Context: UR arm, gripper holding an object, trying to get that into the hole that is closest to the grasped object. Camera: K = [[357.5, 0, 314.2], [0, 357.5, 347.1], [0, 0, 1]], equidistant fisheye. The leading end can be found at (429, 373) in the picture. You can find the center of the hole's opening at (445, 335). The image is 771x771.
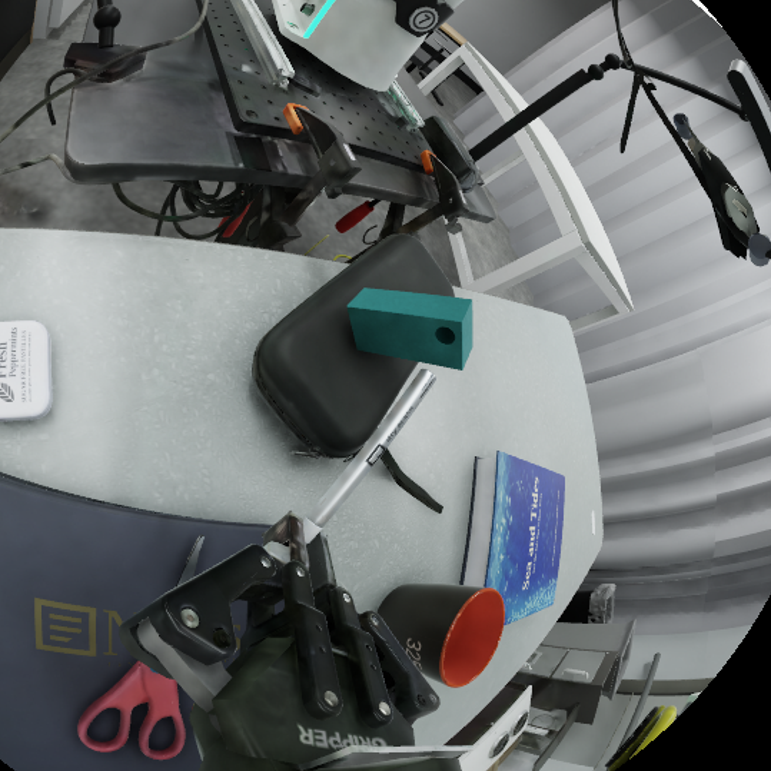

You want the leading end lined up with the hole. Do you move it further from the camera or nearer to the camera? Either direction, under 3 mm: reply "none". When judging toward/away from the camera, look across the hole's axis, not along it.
nearer
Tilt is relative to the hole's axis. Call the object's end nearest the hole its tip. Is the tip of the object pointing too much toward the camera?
Yes
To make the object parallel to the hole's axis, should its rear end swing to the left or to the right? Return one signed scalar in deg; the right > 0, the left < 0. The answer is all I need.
6
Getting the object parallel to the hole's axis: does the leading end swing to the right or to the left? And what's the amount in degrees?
6 degrees left
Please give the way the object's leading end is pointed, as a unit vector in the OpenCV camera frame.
[0.63, -0.75, 0.21]
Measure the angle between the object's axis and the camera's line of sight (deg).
70
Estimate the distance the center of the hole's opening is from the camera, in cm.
21.0 cm
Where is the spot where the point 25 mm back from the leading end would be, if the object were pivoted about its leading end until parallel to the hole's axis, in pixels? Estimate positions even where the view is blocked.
(411, 405)
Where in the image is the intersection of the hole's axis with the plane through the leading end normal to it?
(430, 363)
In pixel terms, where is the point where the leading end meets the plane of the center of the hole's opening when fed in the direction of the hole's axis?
(443, 346)
